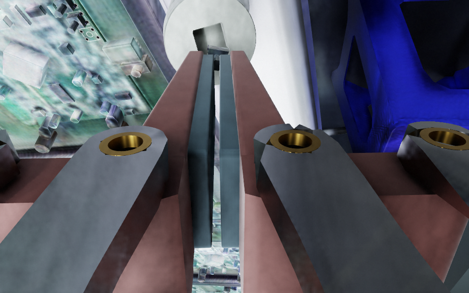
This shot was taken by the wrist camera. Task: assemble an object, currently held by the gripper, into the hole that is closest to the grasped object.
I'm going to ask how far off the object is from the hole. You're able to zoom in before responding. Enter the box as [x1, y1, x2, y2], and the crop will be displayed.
[160, 0, 260, 100]
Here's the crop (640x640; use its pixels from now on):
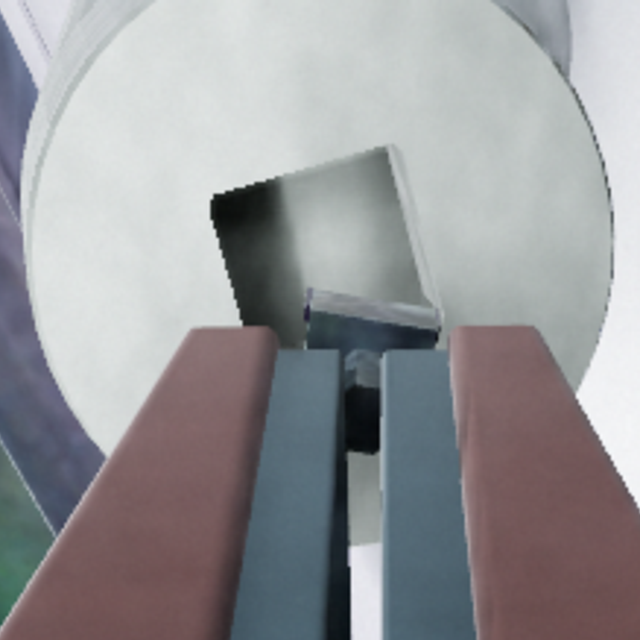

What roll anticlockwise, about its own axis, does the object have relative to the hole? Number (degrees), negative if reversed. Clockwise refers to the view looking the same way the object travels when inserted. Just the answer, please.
-23

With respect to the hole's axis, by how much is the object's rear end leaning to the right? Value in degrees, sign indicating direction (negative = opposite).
-9

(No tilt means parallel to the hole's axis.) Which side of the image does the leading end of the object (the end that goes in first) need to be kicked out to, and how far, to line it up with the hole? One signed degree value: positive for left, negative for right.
9°

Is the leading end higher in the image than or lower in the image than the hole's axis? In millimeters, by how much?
3.0 mm lower

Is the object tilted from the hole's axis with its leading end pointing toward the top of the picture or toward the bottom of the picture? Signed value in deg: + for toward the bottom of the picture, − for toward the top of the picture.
-4

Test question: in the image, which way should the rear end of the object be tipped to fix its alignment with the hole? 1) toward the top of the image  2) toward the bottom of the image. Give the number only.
1
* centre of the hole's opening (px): (328, 264)
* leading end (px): (365, 350)
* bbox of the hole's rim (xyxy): [205, 140, 446, 384]
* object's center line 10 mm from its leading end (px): (364, 415)
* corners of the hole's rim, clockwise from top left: (205, 197), (400, 140), (446, 328), (260, 384)
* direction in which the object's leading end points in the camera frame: [-0.04, -0.52, 0.85]
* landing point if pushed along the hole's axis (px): (348, 323)
